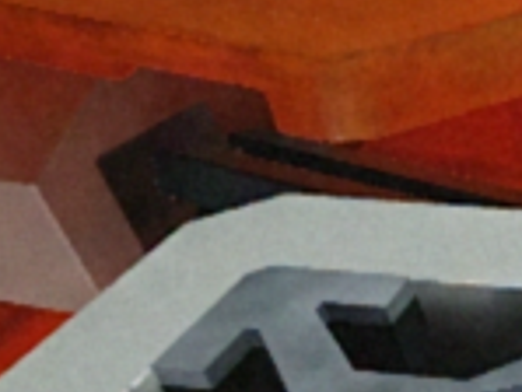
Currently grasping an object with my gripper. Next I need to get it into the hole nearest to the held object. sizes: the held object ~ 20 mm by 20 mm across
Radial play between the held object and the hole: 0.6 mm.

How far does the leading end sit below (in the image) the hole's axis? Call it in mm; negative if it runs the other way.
1.0

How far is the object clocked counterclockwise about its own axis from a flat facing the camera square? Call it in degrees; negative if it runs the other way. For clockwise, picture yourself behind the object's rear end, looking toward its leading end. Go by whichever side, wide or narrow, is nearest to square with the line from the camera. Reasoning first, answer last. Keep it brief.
Across its leading end, its midline runs from (211, 137) to (225, 255)
Square to the camera, that would run from (237, 138) to (200, 257)
So it's rolled about 27° counterclockwise
Answer: 27

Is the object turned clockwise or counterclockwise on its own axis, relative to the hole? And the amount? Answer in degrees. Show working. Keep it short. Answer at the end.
Across its leading end, its midline runs from (211, 137) to (225, 255)
Matched to the hole, that would run from (196, 142) to (239, 249)
So it's rolled about 16° clockwise
Answer: 16° clockwise

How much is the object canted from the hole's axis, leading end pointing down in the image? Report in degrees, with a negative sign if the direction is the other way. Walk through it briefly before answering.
Leading end at (218, 197)
10 mm back along its center line: (265, 210)
If it were straight, that would be at (267, 203)
The difference has a component of 7.7 px down in the image
At about 6.34 px/mm, that's 7.7 / 6.34 = 1.2 mm
Its rear end leans asin(1.2 / 10) = 7° that way, so its leading end points up in the image
Answer: -7

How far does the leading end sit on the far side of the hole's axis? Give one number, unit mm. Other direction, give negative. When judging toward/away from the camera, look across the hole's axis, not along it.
3.7

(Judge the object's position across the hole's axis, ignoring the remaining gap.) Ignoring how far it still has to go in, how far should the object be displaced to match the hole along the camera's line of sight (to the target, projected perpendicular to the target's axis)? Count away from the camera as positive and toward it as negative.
-3.7 mm
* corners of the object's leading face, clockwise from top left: (151, 148), (265, 126), (276, 239), (169, 273)
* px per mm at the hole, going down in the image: 6.3
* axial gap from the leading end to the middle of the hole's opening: 3.4 mm
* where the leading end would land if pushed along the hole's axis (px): (202, 196)
